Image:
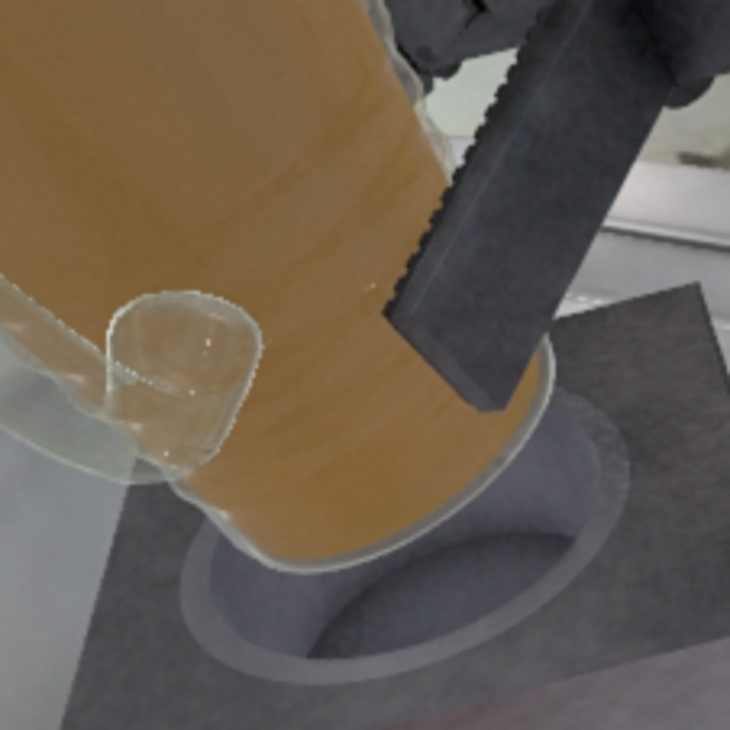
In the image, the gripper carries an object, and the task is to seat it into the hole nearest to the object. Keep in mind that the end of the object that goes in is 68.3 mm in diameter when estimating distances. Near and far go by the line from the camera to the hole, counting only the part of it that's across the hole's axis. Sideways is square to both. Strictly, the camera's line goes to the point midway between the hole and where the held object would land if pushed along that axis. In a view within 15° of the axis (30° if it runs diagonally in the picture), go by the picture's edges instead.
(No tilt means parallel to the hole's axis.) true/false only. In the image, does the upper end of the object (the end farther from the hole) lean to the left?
true

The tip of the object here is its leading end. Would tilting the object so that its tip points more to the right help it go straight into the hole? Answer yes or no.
no

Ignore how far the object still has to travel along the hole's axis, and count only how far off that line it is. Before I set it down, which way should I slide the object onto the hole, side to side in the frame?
Left

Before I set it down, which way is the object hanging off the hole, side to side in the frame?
Right

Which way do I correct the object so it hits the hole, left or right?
left

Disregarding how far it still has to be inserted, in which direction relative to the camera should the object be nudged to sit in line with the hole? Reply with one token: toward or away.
toward

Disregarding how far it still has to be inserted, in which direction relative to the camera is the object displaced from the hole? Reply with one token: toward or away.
away
